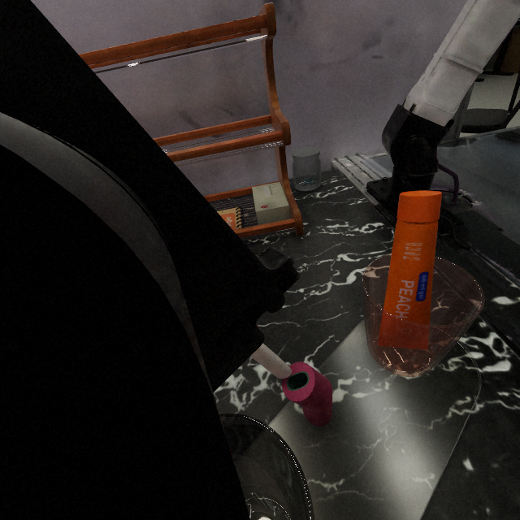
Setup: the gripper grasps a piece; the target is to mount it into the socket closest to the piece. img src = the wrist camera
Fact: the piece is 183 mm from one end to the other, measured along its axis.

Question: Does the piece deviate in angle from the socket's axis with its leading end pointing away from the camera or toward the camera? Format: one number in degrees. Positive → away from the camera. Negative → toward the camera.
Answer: -6
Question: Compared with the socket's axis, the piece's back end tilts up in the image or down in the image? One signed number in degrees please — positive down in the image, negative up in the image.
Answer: -6
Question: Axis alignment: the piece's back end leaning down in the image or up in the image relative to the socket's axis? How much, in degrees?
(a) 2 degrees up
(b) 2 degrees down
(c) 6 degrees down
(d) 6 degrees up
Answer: d
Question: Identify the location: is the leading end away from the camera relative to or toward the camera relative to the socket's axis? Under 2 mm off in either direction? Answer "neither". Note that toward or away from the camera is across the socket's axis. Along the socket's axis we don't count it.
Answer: Away
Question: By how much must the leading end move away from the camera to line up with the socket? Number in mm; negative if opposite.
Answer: -8.7
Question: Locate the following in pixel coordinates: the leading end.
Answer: [287, 375]
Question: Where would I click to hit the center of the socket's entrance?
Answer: [297, 380]
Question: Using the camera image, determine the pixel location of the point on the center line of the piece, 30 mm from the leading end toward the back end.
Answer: [265, 356]
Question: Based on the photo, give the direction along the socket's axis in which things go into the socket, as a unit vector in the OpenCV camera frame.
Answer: [0.58, 0.57, 0.59]
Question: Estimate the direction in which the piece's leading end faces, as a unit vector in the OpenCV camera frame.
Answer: [0.58, 0.66, 0.47]
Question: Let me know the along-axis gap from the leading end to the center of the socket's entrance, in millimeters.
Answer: 2.3 mm
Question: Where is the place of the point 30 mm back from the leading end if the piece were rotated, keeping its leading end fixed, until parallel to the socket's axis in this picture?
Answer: [265, 362]
